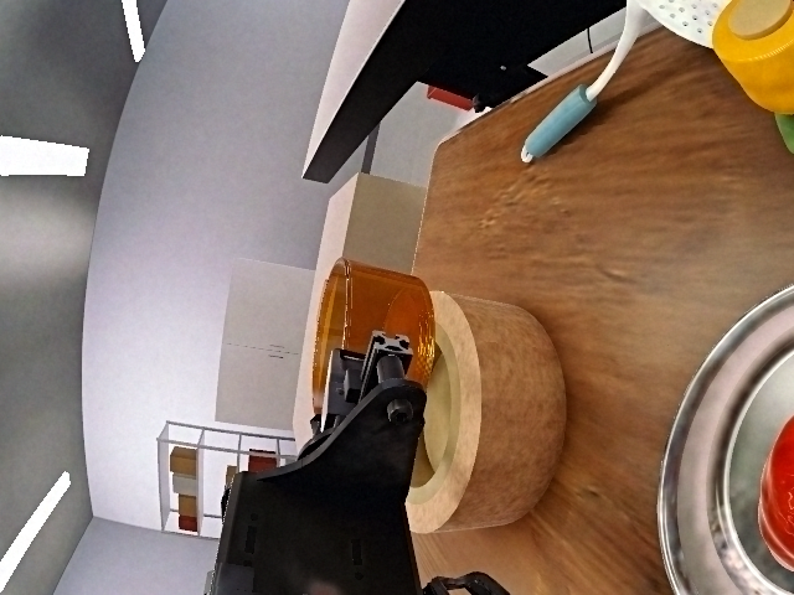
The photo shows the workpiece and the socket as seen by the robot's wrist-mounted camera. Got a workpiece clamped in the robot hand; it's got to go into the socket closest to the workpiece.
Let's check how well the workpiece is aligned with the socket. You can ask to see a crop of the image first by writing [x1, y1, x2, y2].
[200, 70, 640, 510]
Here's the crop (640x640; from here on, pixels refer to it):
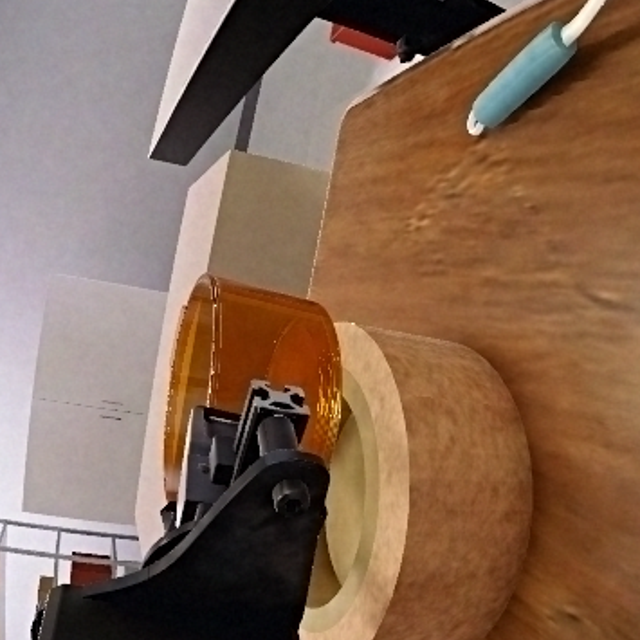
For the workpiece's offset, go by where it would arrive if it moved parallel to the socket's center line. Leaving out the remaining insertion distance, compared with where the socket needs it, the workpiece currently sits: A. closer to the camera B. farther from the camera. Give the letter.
A
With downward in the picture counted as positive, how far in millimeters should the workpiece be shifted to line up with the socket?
+31.3 mm
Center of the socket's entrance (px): [311, 497]
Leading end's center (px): [295, 409]
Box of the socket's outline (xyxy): [274, 386, 365, 608]
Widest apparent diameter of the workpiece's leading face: 219 px
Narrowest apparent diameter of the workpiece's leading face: 79 px
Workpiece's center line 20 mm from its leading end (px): [241, 403]
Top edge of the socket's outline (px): [322, 387]
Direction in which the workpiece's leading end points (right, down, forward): [0.94, 0.16, 0.31]
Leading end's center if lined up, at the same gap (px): [281, 495]
